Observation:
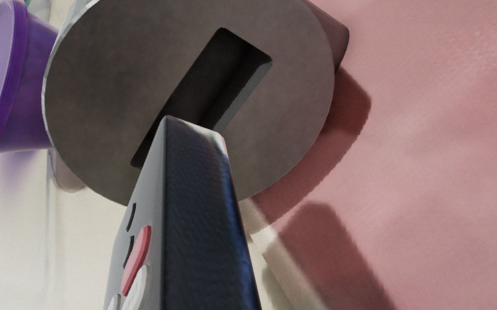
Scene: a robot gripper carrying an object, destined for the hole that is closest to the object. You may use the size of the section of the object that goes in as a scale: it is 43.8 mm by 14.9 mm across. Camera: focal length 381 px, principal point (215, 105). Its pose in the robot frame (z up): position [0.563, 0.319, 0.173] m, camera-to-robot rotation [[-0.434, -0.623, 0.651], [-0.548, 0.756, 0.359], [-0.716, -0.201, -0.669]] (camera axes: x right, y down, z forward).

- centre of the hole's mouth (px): (198, 113)
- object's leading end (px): (164, 187)
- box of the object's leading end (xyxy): [117, 115, 214, 245]
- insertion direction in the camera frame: [-0.19, -0.53, 0.82]
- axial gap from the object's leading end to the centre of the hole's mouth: 16.9 mm
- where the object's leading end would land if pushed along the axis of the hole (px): (159, 145)
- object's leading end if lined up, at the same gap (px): (209, 152)

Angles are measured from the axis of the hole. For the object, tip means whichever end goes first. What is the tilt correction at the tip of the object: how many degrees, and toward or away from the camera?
4.0° toward the camera

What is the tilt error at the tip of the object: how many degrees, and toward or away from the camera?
4.0° away from the camera

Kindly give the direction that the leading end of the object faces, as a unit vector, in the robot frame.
[0.91, 0.00, -0.41]

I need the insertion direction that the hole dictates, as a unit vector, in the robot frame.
[0.95, 0.00, -0.31]

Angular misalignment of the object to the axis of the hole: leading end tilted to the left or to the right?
right

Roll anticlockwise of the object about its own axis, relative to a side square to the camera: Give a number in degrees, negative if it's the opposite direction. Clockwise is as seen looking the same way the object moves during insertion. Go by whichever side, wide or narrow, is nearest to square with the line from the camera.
-17.6

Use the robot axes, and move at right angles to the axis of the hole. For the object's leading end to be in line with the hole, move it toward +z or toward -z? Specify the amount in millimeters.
4.0 mm -z

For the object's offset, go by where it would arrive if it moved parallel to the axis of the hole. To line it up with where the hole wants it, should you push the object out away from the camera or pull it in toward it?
Pull in

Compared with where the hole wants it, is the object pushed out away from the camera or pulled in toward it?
Pushed out

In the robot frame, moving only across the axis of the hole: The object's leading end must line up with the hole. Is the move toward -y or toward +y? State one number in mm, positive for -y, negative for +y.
+13.9

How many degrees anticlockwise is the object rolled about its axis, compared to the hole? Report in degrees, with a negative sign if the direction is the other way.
+11.1
